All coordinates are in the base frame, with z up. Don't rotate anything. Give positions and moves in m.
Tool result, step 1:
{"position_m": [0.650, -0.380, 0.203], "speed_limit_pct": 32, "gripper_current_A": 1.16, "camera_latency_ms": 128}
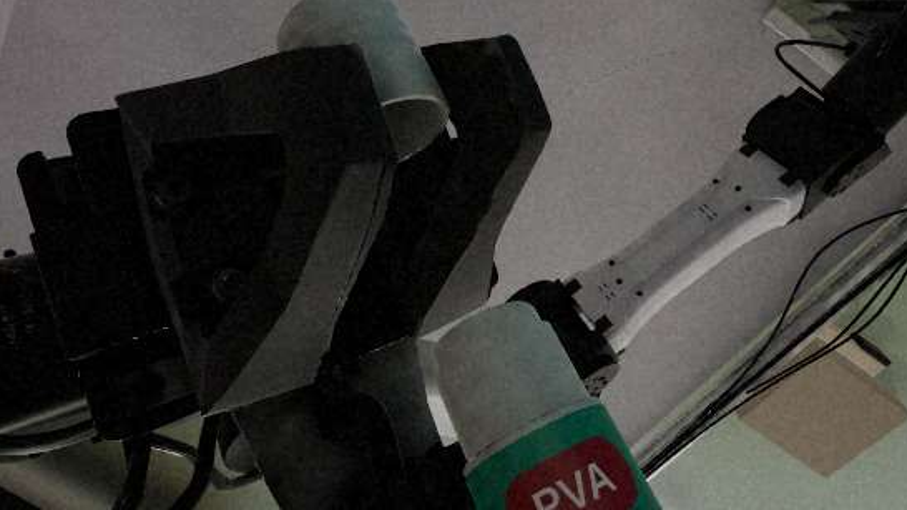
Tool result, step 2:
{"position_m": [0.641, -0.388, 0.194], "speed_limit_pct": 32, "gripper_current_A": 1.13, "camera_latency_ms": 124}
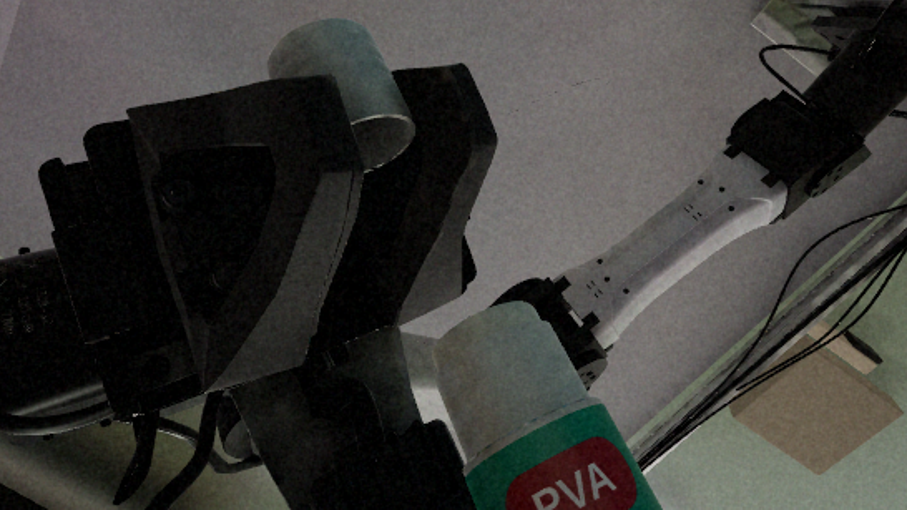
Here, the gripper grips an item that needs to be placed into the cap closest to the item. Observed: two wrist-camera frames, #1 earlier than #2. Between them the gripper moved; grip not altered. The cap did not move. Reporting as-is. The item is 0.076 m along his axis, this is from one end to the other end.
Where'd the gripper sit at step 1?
[0.650, -0.380, 0.203]
